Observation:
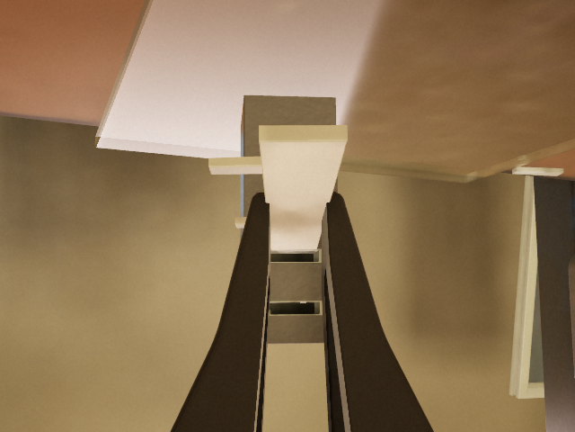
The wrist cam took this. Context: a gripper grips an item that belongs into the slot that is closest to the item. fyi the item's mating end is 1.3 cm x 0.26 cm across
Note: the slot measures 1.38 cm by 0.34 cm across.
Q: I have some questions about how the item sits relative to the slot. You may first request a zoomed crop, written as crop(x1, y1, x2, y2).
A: crop(240, 200, 340, 300)
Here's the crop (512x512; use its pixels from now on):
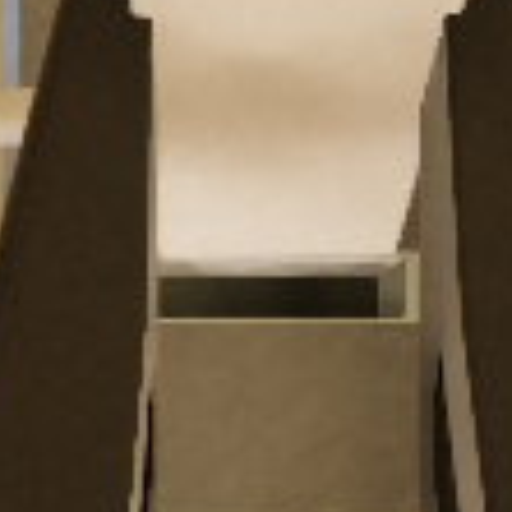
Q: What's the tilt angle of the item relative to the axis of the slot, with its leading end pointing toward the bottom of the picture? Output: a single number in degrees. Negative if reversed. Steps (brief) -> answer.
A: Leading end at (276, 233)
30 mm back along its center line: (280, 104)
If it were straight, that would be at (350, 159)
The difference has a component of 55.4 px toward the top of the picture
At about 21.98 px/mm, that's 55.4 / 21.98 = 2.5 mm
Its back end leans asin(2.5 / 30) = 5° that way, so its leading end points toward the bottom of the picture
=> +5
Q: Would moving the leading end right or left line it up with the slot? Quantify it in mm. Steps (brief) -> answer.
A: Leading end at (276, 233), slot at (280, 287)
Gap along the axis ≈ 1.2 mm
Pushed straight in, it lands at (273, 235)
Its miss has a component of 6.3 px left
Scale that way ≈ 18.33 px/mm
Offset = 6.3 / 18.33 = 0.3 mm
=> 0.3 mm right
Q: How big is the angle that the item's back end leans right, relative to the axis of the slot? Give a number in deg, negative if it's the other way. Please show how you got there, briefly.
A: Leading end at (276, 233)
30 mm back along its center line: (280, 104)
If it were straight, that would be at (350, 159)
The difference has a component of 68.5 px left
At about 22.04 px/mm, that's 68.5 / 22.04 = 3.1 mm
Its back end leans asin(3.1 / 30) = 6° that way, so its leading end points right
=> -6
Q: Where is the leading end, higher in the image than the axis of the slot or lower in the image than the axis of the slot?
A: higher
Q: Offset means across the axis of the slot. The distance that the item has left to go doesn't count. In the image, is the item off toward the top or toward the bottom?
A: Top
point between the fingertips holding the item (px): (292, 4)
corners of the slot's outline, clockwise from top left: (153, 256), (405, 256), (406, 318), (153, 318)
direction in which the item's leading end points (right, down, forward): [0.00, 0.24, 0.97]
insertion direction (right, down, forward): [-0.10, 0.15, 0.98]
